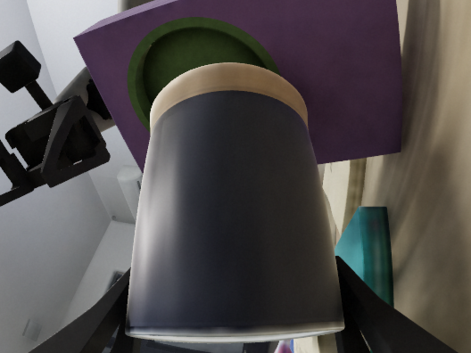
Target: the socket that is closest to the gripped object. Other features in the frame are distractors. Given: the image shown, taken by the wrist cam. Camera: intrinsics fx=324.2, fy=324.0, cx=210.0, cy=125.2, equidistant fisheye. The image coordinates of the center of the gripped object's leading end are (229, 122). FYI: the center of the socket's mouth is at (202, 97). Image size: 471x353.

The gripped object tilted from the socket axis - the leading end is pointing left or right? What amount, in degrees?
14 degrees left

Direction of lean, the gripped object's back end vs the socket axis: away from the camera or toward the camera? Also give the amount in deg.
11 degrees away

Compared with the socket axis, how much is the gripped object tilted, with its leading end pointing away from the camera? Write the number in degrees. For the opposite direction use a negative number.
-11

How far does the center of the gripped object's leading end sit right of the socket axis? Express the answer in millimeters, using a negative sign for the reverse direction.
18.1

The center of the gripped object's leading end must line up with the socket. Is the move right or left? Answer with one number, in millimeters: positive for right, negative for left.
-18.1

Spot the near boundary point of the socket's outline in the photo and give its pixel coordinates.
(224, 31)

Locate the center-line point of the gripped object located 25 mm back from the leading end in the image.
(230, 162)

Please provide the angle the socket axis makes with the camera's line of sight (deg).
33

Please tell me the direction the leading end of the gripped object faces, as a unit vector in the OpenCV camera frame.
[0.01, -0.76, 0.65]

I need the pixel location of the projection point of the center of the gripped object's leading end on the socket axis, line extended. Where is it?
(195, 113)

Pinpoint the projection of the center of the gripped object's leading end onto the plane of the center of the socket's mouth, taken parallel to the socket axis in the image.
(233, 105)

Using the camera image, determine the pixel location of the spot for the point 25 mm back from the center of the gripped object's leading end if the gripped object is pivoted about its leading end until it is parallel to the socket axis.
(220, 152)
